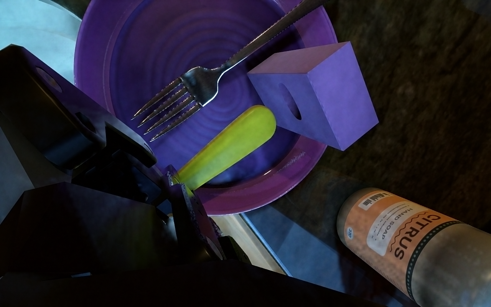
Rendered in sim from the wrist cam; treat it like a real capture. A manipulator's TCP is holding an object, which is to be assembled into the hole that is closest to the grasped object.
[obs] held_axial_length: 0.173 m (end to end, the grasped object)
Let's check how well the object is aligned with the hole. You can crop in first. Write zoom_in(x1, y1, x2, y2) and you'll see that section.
zoom_in(140, 20, 340, 220)
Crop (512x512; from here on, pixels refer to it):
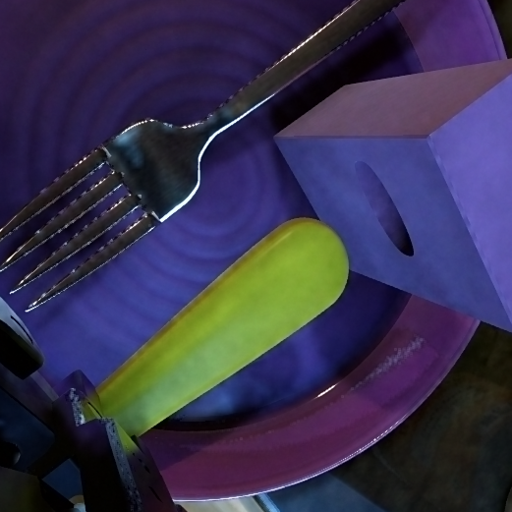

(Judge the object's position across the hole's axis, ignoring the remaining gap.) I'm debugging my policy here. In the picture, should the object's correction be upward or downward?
Downward

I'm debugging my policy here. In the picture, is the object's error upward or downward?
Upward

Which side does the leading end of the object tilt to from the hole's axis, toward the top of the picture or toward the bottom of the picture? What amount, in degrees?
Up, 0.5°

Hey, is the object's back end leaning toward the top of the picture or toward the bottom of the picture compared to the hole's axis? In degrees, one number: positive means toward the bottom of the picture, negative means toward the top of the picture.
0.5

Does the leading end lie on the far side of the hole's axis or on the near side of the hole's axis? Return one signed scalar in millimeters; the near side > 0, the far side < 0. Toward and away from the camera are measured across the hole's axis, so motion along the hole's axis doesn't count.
1.8

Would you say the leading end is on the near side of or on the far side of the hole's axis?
Near side

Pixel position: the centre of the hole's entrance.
(384, 210)

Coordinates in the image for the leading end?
(340, 239)

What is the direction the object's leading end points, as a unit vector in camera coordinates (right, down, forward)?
[0.78, -0.61, 0.11]

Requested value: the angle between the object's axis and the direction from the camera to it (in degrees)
73.4°

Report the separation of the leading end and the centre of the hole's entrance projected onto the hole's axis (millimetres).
13.7 mm

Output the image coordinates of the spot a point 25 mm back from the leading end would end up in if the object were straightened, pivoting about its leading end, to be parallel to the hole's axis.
(255, 303)

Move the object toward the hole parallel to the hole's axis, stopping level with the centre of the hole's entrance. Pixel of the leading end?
(385, 205)

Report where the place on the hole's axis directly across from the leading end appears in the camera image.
(340, 243)
